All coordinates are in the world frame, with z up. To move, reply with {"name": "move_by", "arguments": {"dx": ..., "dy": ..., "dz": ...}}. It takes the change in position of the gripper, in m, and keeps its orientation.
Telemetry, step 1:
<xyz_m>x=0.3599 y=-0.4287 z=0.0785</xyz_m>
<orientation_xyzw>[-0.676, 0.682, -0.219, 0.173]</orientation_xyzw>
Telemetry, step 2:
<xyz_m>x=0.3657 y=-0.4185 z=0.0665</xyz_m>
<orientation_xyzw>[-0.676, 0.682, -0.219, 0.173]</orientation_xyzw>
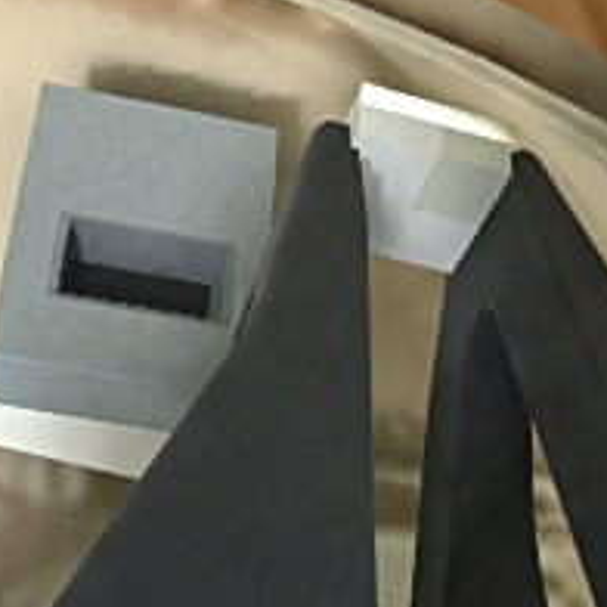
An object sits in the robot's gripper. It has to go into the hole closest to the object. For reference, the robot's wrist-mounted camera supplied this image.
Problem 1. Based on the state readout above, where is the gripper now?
x=0.3657 y=-0.4185 z=0.0665
